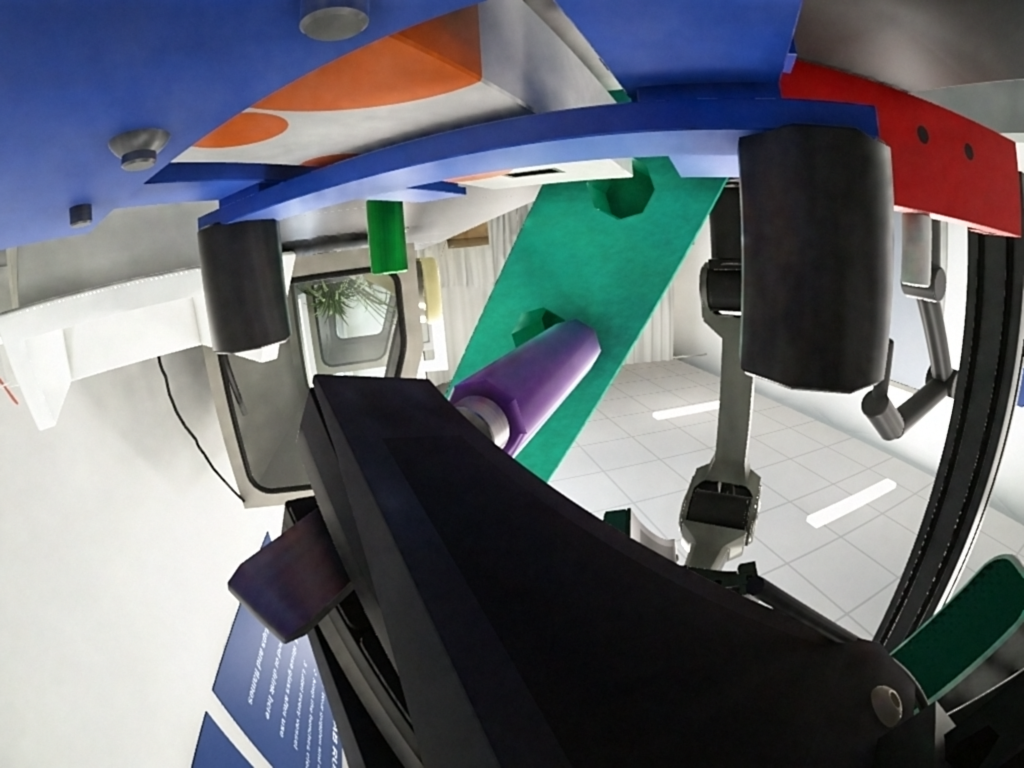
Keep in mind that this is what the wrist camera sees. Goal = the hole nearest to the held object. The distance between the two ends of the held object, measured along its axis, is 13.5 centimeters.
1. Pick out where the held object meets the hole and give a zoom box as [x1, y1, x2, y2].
[480, 260, 700, 480]
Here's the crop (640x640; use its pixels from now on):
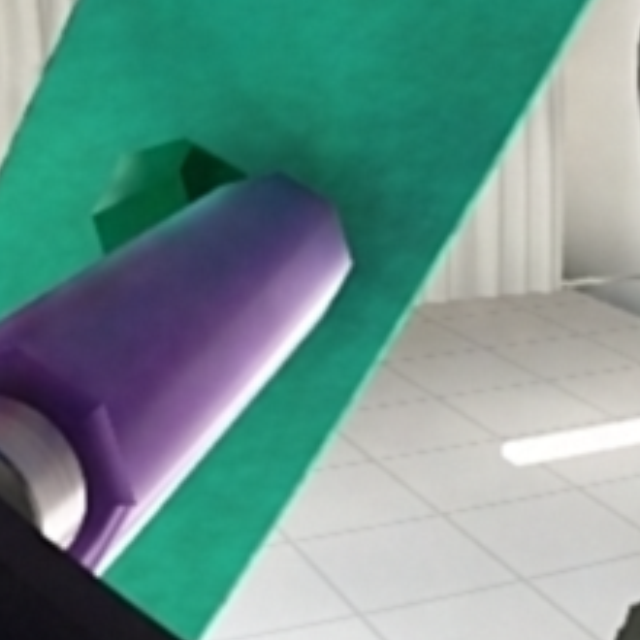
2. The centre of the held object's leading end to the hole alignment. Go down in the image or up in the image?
Up
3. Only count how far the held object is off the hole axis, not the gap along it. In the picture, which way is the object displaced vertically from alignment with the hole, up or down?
Down
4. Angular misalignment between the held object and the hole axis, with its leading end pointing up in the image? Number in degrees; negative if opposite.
0
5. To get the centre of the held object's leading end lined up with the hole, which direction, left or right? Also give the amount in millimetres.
Left, 13 mm
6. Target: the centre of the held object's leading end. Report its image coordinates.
(275, 248)
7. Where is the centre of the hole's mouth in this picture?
(177, 228)
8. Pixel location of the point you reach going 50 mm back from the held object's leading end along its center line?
(129, 371)
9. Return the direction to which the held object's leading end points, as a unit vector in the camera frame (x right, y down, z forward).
[0.38, -0.29, 0.88]
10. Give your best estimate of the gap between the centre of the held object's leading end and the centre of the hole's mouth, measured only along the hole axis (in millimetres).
3 mm
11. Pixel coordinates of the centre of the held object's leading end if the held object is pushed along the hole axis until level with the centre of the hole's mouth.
(280, 243)
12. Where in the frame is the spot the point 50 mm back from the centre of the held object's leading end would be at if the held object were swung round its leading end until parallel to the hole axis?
(132, 370)
